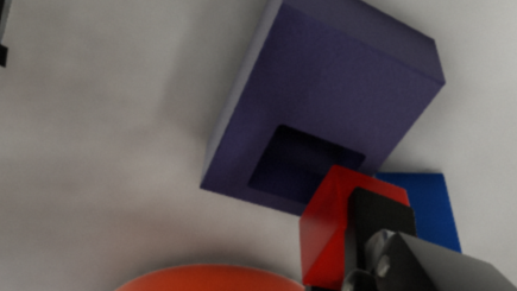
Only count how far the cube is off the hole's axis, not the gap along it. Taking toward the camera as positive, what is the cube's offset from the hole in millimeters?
-13.0 mm
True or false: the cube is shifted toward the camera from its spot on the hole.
False
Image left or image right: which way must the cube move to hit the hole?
Image left
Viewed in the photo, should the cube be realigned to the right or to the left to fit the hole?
Left
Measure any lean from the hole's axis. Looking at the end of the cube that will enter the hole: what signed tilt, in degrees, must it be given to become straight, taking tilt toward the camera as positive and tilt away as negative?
6°
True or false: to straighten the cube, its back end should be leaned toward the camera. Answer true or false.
false
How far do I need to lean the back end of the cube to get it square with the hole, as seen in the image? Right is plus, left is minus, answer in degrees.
-3°
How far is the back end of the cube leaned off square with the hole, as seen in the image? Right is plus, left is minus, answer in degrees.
3°
